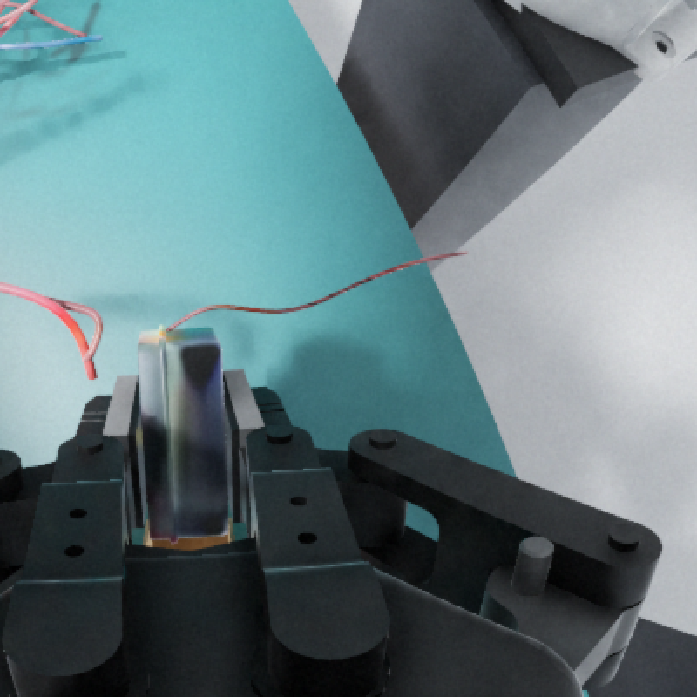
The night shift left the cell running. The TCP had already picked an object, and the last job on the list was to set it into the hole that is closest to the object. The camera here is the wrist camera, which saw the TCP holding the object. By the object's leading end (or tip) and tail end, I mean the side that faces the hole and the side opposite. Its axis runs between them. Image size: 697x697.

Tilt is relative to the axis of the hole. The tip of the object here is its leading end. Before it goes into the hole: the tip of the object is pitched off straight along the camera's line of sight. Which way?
Toward the lens
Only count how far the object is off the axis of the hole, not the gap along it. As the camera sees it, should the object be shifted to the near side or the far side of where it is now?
the far side
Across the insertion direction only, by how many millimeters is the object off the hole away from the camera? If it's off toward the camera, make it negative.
-5.4 mm
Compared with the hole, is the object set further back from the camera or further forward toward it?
Further forward
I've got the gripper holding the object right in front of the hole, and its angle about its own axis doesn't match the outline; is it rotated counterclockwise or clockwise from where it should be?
It's rotated 3.3° counterclockwise from where it should be.
